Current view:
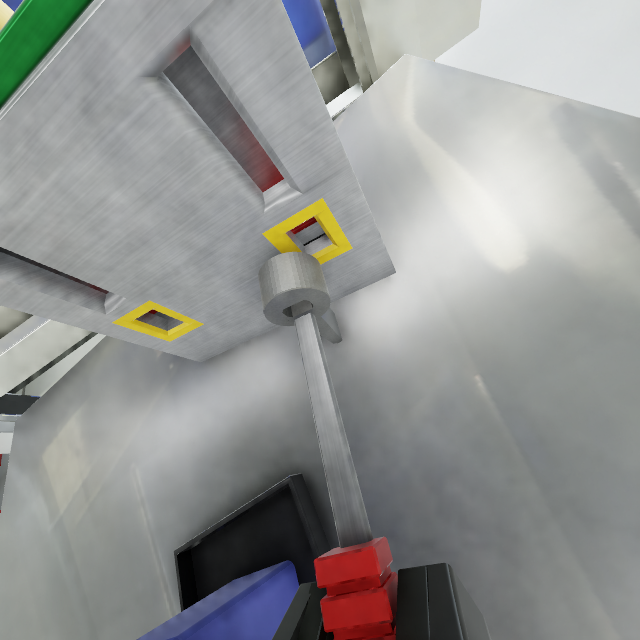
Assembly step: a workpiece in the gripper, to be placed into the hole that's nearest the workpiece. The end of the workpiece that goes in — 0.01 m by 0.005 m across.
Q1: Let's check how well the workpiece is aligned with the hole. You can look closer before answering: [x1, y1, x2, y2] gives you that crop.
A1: [230, 270, 350, 390]
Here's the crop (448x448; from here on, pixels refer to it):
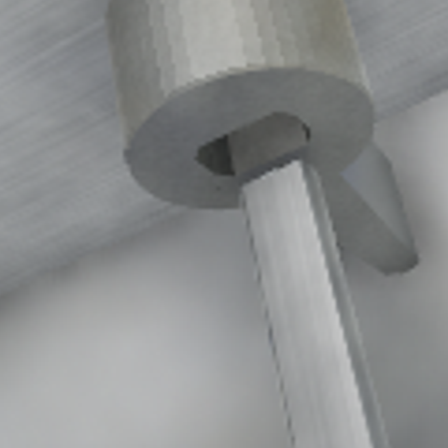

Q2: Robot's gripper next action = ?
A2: Tilt the workpiece's back end 6° to the far side, pivoting on its leading end. Shift the workpiece 2.0 mm left. Then guide it straight in.
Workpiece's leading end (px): (276, 176)
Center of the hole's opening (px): (254, 145)
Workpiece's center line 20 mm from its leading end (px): (308, 312)
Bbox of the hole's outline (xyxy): [195, 112, 312, 175]
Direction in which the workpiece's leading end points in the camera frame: [-0.22, -0.80, 0.56]
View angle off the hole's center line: 58°
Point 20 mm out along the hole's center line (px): (284, 282)

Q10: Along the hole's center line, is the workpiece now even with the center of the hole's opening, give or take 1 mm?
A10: No
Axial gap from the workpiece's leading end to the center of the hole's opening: 5.4 mm
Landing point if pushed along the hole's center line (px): (268, 141)
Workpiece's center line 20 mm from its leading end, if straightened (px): (309, 318)
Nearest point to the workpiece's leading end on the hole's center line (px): (261, 180)
